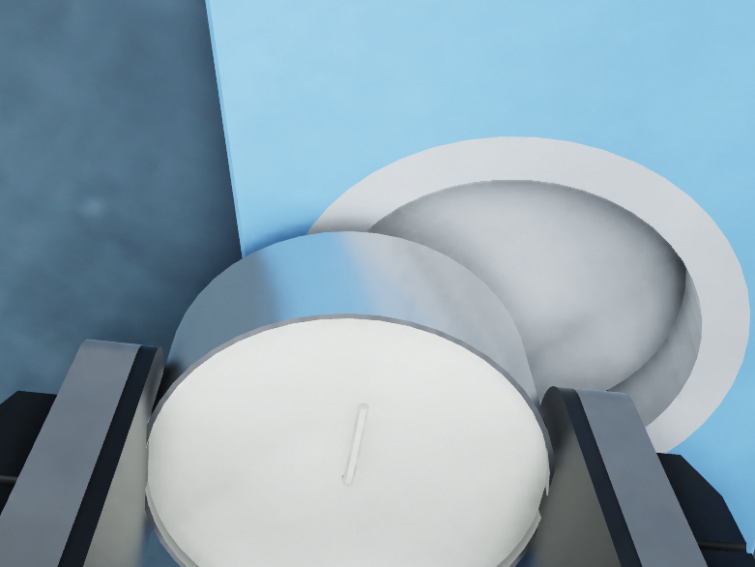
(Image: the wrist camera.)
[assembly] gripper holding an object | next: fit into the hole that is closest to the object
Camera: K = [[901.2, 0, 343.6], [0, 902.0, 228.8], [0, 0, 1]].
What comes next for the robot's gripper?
Swing the object's back end 6.9° left and 6.5° farther from the camera, pivoting on its leading end. Shift the object 16.4 mm right and 4.0 mm closer to the camera. Then guide it straight in.
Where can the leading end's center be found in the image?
(347, 387)
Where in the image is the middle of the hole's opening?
(506, 339)
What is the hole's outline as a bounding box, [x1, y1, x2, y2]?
[323, 180, 702, 467]
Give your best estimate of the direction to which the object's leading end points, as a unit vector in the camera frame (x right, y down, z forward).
[0.01, -0.46, 0.89]
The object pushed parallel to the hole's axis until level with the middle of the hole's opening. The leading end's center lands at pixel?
(353, 353)
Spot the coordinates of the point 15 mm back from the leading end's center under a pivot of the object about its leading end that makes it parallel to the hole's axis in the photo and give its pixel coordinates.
(326, 500)
